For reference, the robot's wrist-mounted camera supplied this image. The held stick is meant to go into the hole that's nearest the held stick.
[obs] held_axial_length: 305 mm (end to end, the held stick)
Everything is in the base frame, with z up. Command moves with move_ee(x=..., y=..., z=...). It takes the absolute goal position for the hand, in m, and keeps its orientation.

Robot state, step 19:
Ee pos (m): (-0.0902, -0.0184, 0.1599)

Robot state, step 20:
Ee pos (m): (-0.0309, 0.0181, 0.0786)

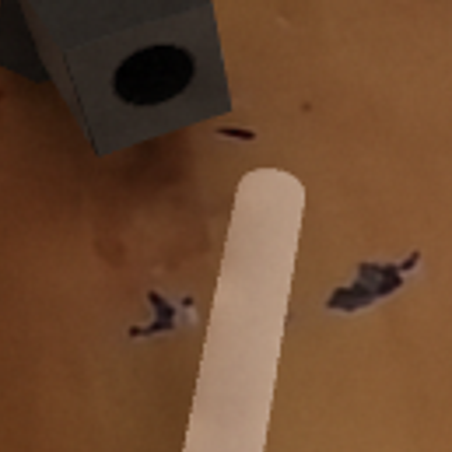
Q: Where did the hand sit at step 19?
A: (-0.0902, -0.0184, 0.1599)
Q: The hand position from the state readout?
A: (-0.0309, 0.0181, 0.0786)
